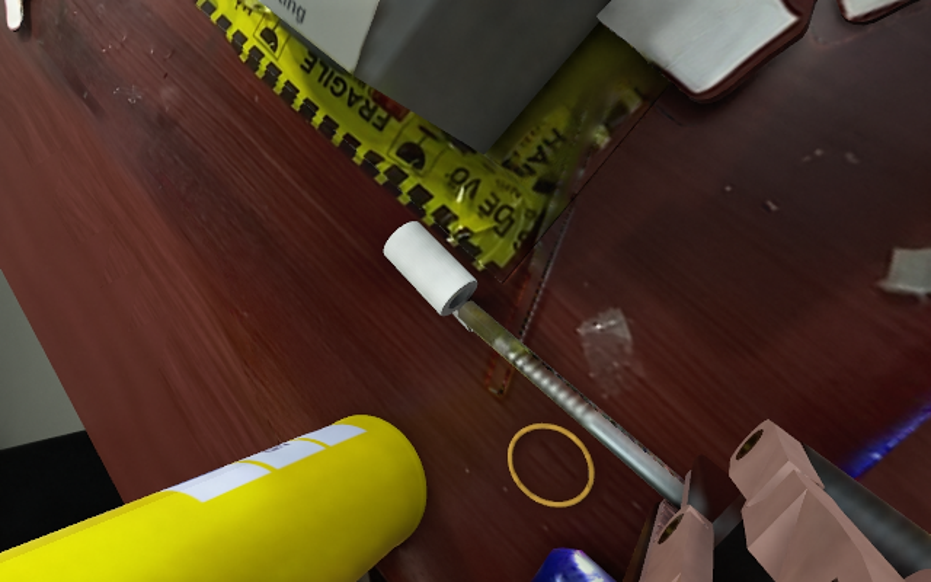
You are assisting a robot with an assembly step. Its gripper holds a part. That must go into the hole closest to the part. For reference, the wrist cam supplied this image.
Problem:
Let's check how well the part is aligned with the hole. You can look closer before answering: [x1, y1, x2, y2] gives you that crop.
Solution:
[380, 250, 530, 400]
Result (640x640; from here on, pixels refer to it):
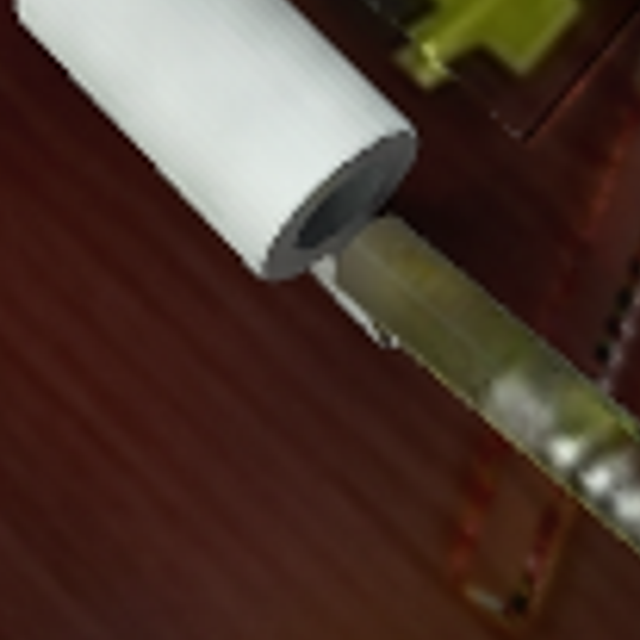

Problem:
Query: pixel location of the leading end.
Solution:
(365, 251)

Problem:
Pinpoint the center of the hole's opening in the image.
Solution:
(341, 207)

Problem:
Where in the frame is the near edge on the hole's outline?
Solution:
(328, 193)

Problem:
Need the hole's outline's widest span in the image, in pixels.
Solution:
122 px

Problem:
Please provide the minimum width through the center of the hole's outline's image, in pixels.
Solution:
35 px

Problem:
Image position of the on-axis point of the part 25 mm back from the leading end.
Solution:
(603, 453)

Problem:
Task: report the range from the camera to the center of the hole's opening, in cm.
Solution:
16.5 cm

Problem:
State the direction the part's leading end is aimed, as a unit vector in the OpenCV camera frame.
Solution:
[-0.71, -0.59, 0.39]

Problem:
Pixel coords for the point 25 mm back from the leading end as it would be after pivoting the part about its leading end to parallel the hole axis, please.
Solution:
(585, 481)

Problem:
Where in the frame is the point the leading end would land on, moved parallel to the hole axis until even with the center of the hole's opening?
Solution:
(332, 217)

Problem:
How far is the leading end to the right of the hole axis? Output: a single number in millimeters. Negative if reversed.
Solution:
-1

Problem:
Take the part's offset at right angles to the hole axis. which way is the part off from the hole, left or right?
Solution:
left

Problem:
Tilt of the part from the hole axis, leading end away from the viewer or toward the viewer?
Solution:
away

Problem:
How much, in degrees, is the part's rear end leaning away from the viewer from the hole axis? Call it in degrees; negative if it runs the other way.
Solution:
-6.4

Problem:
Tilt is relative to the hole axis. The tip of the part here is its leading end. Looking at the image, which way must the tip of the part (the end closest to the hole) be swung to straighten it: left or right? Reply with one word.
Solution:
right

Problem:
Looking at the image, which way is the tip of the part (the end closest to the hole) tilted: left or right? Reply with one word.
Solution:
left

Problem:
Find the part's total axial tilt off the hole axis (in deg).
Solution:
8.4°

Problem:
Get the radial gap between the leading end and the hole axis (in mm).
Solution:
1 mm
